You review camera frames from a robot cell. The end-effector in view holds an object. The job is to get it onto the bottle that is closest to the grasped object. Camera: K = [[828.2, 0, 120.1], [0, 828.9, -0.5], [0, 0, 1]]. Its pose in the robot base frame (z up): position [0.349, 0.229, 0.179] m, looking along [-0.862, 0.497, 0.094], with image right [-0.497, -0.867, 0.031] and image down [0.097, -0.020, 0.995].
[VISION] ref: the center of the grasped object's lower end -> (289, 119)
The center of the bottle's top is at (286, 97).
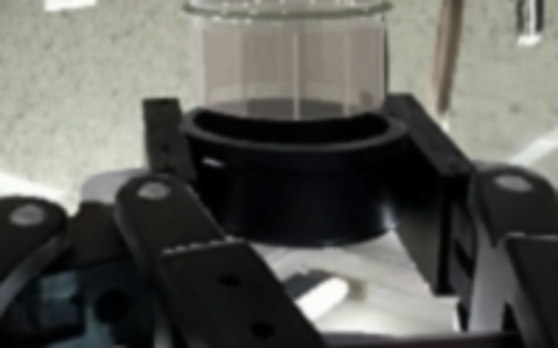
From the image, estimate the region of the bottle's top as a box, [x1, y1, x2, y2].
[193, 79, 384, 120]
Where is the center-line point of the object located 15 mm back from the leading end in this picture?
(289, 199)
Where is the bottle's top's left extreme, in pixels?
(193, 96)
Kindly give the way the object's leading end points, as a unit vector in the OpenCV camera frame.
[-0.02, -1.00, -0.09]
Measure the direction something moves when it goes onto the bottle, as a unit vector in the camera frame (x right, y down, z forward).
[-0.03, -1.00, -0.09]
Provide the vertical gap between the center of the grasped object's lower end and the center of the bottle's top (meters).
0.0031 m
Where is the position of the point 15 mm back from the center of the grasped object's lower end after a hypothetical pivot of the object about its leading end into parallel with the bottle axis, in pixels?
(290, 199)
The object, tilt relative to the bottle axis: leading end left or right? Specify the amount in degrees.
0°
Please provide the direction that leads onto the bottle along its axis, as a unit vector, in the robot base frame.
[0.00, 0.00, -1.00]
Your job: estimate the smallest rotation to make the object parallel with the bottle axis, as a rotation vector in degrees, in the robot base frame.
[0, 0, 0]
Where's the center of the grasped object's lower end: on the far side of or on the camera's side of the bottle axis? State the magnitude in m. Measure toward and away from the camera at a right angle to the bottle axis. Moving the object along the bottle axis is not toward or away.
Unclear from this view: somewhere between 0.0110 m to the camera's side and 0.0000 m. A closer look or another angle would help.
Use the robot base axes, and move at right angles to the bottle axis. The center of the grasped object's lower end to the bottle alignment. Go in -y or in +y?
+y
